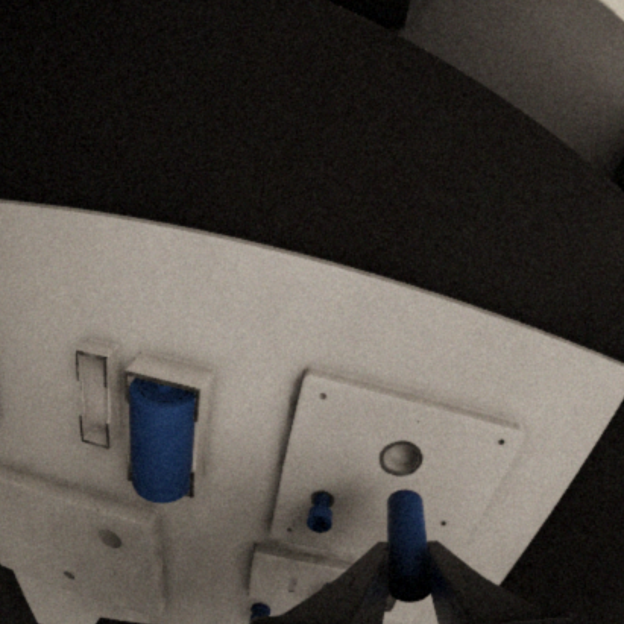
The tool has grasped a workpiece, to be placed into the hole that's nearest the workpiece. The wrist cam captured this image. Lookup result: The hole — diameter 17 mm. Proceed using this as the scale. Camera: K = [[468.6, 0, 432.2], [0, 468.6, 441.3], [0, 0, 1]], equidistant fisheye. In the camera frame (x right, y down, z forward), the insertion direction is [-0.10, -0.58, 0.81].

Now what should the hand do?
It's lined up and straight, so slide it straight in.
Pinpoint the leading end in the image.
(404,502)
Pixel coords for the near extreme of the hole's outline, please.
(399,444)
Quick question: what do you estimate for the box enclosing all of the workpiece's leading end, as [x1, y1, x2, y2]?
[386, 488, 422, 515]
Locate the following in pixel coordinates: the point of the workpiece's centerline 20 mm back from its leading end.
(406,534)
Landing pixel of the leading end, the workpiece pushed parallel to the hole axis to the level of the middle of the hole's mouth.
(401,458)
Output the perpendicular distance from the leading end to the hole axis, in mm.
0.4
